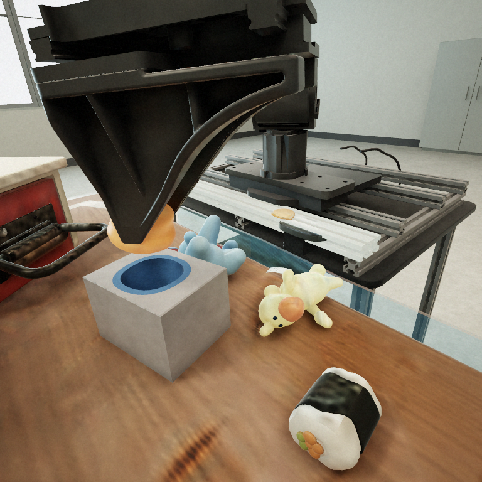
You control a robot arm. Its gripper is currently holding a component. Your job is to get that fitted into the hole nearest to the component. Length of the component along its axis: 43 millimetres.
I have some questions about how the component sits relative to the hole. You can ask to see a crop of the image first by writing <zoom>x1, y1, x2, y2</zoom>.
<zoom>80, 180, 220, 320</zoom>
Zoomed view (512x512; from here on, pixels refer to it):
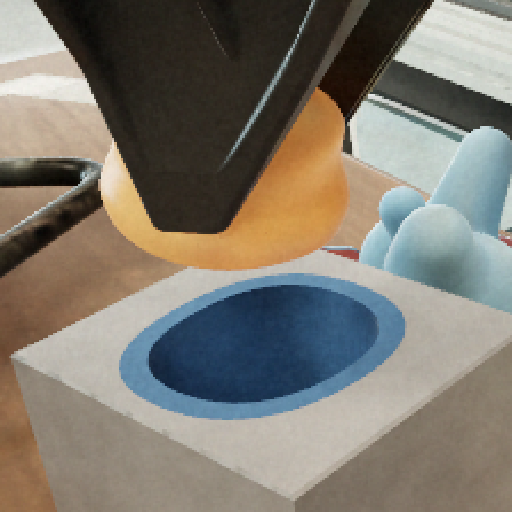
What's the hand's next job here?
Tilt the component's top 10.4° left and 8.4° away from the camera, pivoting on its lower end. Shift the component 2.1 mm right and 3.2 mm away from the camera. Then push it straight in.
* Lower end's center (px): (229, 212)
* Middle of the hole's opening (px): (265, 339)
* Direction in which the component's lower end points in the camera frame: [-0.18, 0.85, 0.50]
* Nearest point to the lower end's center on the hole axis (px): (240, 203)
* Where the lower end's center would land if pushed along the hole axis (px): (255, 350)
